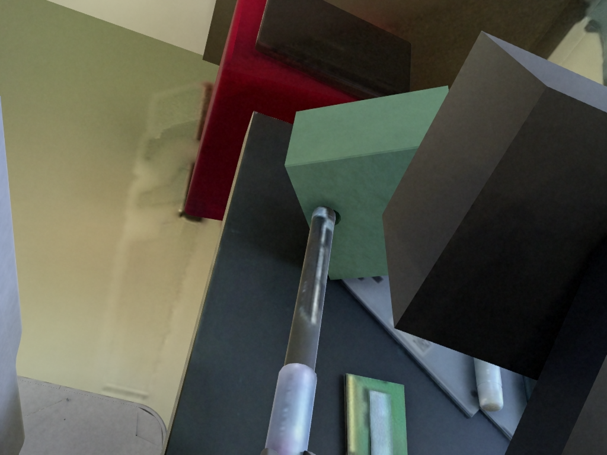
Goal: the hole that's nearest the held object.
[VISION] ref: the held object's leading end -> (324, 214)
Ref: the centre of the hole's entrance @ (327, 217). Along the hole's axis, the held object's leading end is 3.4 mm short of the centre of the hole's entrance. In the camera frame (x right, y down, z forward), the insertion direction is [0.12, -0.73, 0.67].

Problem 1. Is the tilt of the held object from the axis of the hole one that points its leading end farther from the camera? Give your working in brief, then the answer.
If it were straight, the held object would be seen about 46° from end-on
It's seen about 36° from end-on
Its tail end leans 46 - 36 = 10° closer to the camera, so its leading end points farther from the camera
=> Yes
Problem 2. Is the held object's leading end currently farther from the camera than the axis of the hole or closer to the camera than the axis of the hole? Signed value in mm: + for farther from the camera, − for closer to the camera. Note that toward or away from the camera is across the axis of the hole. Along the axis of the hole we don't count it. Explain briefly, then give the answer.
Leading end at (324, 214), hole at (327, 217)
Gap along the axis ≈ 3.4 mm
Pushed straight in, it lands at (324, 209)
Its miss has a component of 7.6 px closer to the camera
Scale that way ≈ 1.42 px/mm
Offset = 7.6 / 1.42 = 5.4 mm
=> -5.4
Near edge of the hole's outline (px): (329, 208)
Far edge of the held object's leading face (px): (323, 223)
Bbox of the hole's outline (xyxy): [315, 208, 340, 226]
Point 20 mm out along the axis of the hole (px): (324, 248)
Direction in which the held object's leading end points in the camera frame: [0.12, -0.60, 0.79]
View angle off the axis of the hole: 46°
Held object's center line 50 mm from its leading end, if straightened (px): (313, 299)
